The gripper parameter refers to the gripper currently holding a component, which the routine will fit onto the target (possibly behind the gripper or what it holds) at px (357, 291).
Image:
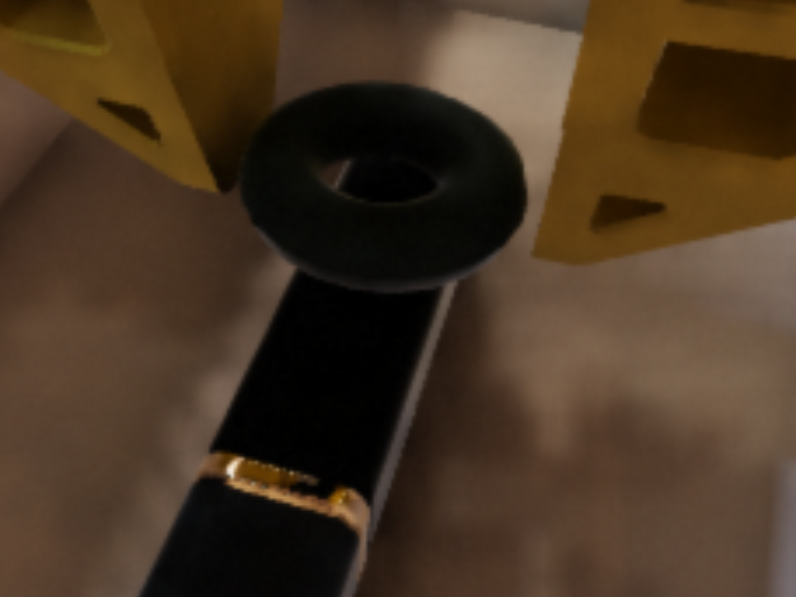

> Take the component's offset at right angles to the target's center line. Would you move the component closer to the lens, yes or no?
Yes
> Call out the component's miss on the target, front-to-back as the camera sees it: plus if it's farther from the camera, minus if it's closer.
+6.7 mm
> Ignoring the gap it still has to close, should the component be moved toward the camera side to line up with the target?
Yes
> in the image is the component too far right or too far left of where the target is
too far right
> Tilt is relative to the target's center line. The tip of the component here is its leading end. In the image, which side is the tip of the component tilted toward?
Left
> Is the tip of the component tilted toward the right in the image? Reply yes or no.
no
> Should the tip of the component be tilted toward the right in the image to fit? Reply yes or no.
yes
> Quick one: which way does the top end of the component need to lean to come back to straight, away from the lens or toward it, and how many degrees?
Toward the lens, 5°
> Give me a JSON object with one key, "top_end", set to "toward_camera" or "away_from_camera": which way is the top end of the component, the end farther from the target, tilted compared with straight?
{"top_end": "away_from_camera"}
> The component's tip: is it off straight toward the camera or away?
Toward, by 5°.
